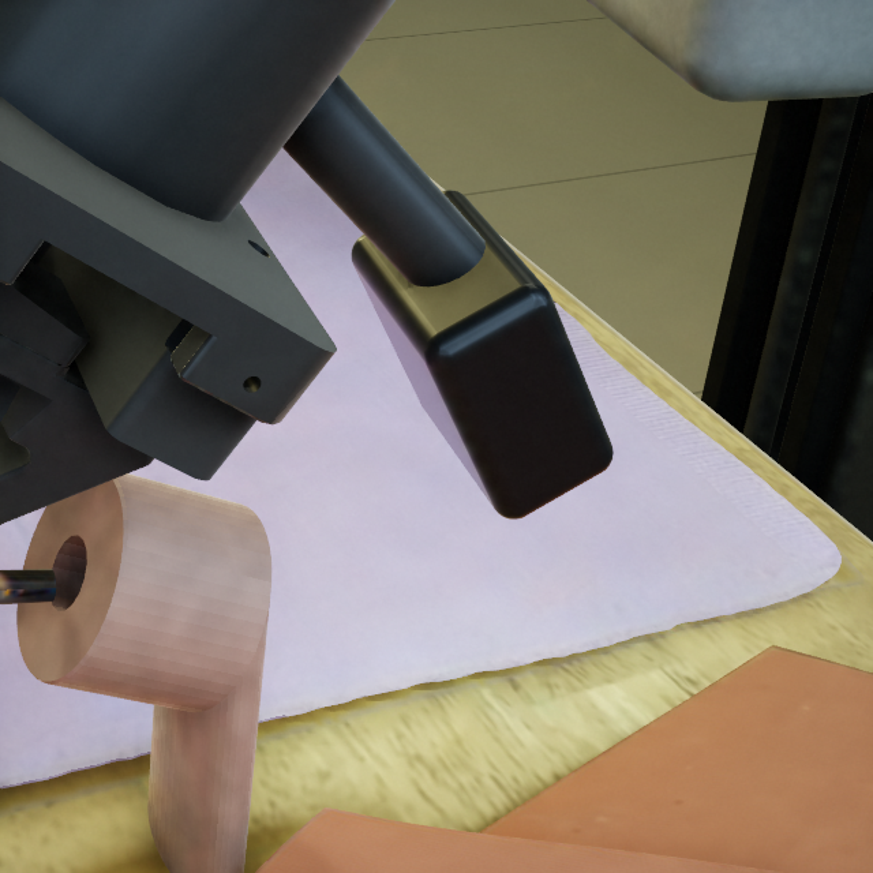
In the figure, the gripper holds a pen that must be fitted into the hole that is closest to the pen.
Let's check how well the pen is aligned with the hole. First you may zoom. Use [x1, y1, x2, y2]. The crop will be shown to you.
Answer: [0, 500, 180, 680]
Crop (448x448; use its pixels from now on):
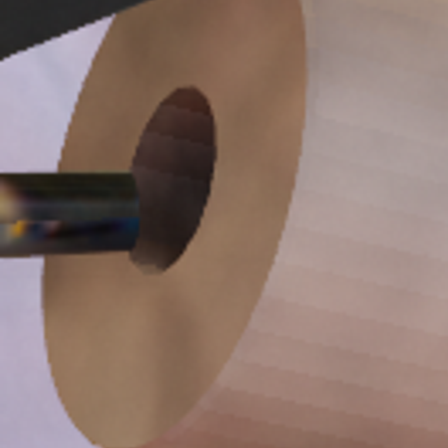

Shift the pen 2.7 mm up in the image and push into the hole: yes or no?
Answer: No. Swing the pen's rear end 13° up in the image and 9° towards the camera, pivoting on its leading end. Then make that move, and guide it straight in.

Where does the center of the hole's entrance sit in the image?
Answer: (169, 180)

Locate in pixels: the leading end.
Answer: (129, 211)

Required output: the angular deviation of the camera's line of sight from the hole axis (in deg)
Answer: 65

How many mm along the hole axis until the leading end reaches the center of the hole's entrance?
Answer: 2.5 mm

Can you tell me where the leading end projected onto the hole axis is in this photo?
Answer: (136, 172)

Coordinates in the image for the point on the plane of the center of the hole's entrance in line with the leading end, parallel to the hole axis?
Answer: (163, 219)
